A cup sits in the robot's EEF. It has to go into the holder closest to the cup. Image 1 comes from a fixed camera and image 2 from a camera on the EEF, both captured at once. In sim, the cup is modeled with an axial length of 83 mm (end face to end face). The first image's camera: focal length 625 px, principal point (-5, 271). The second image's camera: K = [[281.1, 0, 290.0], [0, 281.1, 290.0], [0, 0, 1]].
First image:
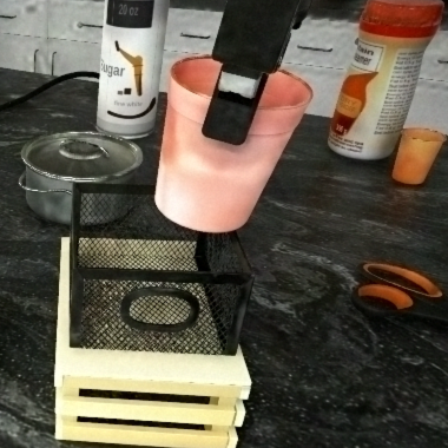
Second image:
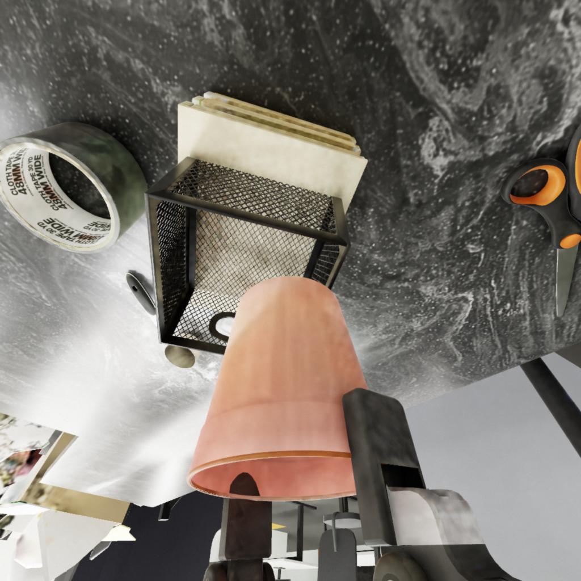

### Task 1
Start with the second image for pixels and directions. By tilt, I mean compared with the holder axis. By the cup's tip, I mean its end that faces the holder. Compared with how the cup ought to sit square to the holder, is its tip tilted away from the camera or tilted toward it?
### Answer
Toward it
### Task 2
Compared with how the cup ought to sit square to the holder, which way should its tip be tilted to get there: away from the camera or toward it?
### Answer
Away from the camera
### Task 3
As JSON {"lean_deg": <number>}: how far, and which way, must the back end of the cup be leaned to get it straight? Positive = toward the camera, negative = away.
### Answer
{"lean_deg": 4}
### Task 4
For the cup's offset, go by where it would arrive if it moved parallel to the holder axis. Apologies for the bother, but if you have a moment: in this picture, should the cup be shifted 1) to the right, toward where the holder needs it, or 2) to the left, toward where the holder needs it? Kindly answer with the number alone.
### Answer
2
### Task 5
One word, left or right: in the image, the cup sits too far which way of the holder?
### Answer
right
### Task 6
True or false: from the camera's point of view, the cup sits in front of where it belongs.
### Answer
True
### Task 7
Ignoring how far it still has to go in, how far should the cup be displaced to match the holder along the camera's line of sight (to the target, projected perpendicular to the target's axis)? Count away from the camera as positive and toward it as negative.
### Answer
+7 mm
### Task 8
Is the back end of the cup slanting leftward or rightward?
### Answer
It slants rightward.
